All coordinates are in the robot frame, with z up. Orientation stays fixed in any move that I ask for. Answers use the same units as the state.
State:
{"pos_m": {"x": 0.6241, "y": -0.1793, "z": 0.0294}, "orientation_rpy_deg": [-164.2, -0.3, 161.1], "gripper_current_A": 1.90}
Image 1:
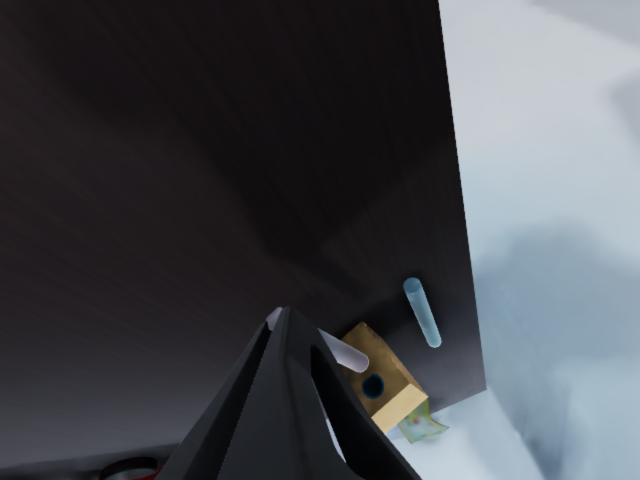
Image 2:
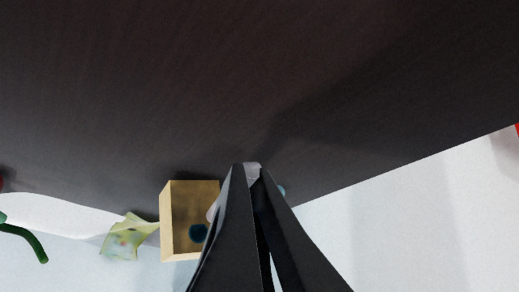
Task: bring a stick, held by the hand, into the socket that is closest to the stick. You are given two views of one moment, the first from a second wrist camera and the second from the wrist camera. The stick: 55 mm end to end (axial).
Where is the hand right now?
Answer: {"x": 0.6241, "y": -0.1793, "z": 0.0294}
